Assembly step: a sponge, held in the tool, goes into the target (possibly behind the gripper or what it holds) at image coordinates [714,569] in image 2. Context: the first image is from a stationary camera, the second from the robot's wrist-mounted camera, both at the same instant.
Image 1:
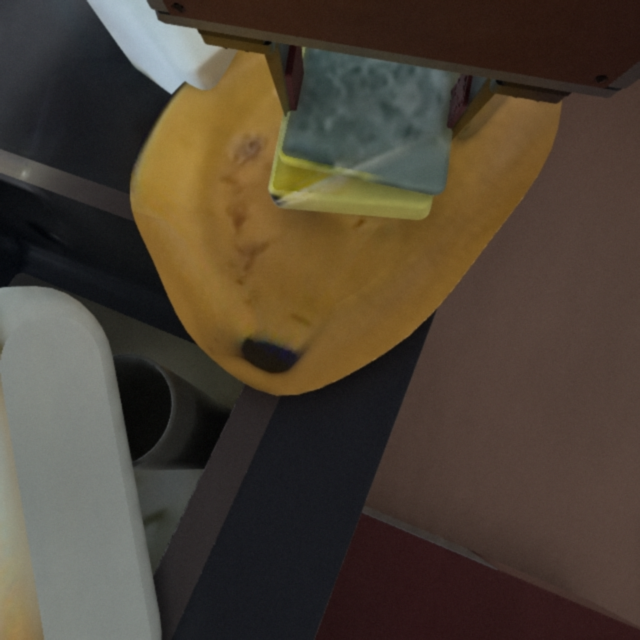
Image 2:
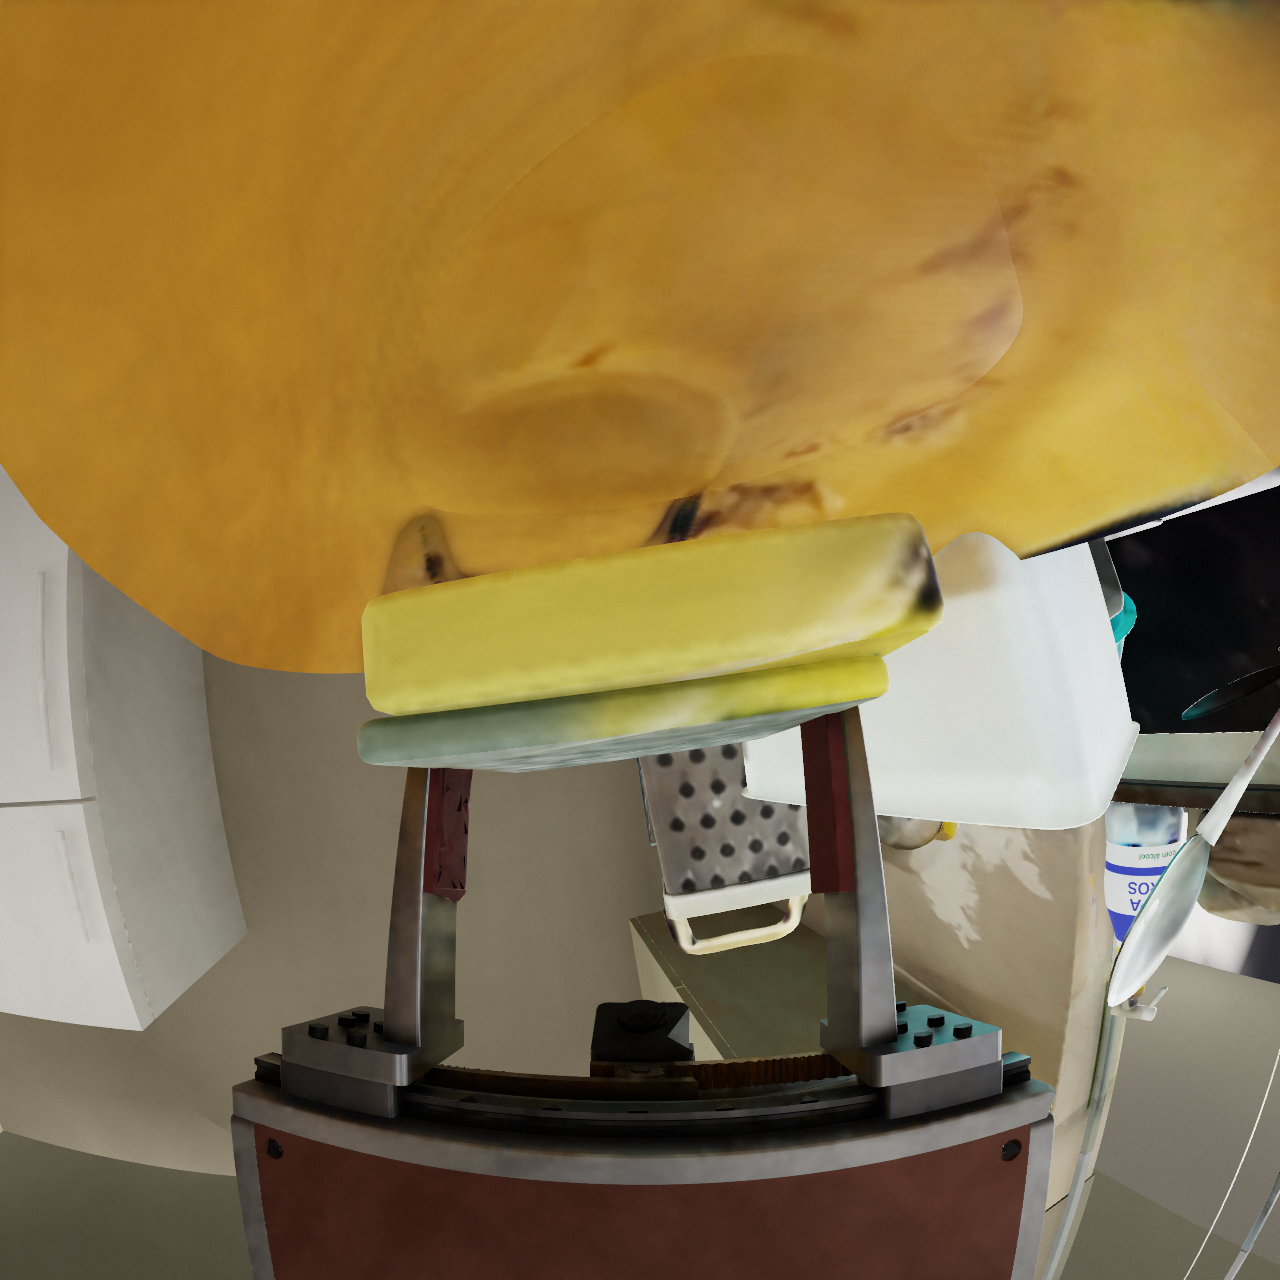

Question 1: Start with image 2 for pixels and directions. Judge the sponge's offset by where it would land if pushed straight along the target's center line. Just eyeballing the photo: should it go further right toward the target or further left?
It should go further right.

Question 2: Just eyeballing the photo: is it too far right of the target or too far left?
It's too far left.

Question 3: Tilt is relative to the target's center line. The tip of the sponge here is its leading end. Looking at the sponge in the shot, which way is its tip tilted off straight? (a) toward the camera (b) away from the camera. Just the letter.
b

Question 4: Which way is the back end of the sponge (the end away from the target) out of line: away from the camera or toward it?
Toward it

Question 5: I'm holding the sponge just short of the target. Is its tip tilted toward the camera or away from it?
Away from the camera.

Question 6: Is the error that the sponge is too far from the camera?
Yes

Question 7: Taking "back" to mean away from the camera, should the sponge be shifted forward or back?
forward

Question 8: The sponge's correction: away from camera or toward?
Toward the camera.
